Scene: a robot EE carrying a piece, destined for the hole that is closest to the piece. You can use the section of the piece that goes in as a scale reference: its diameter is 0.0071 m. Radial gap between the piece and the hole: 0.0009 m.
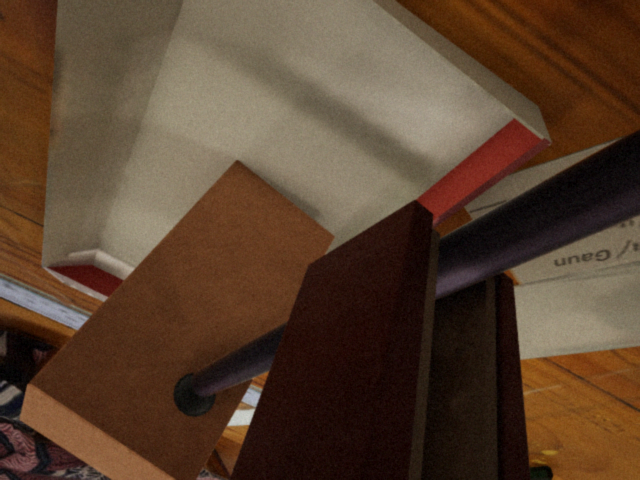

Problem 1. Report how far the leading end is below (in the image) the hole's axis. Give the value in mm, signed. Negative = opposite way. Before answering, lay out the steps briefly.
Leading end at (201, 383), hole at (195, 394)
Gap along the axis ≈ 3.0 mm
Pushed straight in, it lands at (197, 386)
Its miss has a component of 7.9 px toward the top of the picture
Scale that way ≈ 4.21 px/mm
Offset = 7.9 / 4.21 = 1.9 mm
=> -1.9
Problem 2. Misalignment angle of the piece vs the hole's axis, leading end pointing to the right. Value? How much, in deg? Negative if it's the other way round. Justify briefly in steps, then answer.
Leading end at (201, 383)
50 mm back along its center line: (335, 319)
If it were straight, that would be at (298, 308)
The difference has a component of 39.3 px to the right
At about 5.35 px/mm, that's 39.3 / 5.35 = 7.3 mm
Its rear end leans asin(7.3 / 50) = 8° that way, so its leading end points to the left
=> -8
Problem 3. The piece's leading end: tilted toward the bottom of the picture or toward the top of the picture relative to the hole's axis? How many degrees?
0°
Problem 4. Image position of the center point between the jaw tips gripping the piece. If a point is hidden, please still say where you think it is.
(404, 278)
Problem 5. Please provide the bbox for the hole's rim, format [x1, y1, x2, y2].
[176, 375, 212, 413]
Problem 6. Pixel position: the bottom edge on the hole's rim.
(192, 413)
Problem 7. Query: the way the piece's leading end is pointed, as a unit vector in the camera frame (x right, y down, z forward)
[-0.62, 0.41, 0.67]
